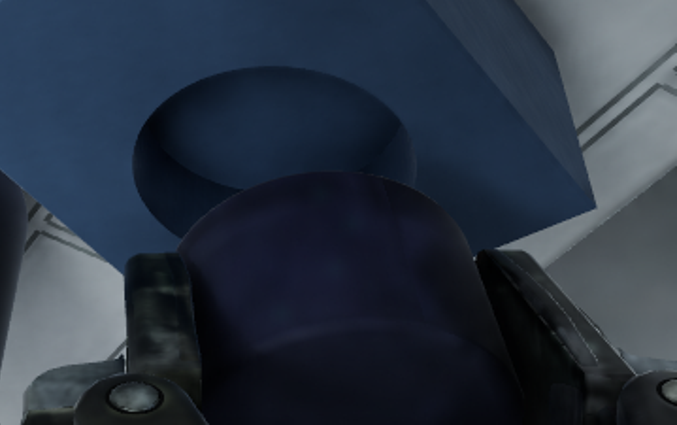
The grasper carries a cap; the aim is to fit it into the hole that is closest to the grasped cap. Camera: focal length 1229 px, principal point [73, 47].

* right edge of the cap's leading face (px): [470, 271]
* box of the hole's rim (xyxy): [132, 67, 416, 264]
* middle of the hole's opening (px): [271, 172]

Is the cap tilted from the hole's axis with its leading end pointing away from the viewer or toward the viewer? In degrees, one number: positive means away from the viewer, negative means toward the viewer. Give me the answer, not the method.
5

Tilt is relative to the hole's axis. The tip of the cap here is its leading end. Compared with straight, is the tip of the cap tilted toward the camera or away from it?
The tip is tilted 5° away from the camera.
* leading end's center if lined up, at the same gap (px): [272, 287]
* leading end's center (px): [315, 283]

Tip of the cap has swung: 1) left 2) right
1

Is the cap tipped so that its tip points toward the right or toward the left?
Its tip points toward the left.

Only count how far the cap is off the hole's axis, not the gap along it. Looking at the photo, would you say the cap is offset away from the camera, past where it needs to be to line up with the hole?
No
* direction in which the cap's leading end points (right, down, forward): [0.01, -0.56, 0.83]
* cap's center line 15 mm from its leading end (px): [333, 368]
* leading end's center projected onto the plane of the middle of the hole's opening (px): [311, 168]
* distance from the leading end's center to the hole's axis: 6.0 mm
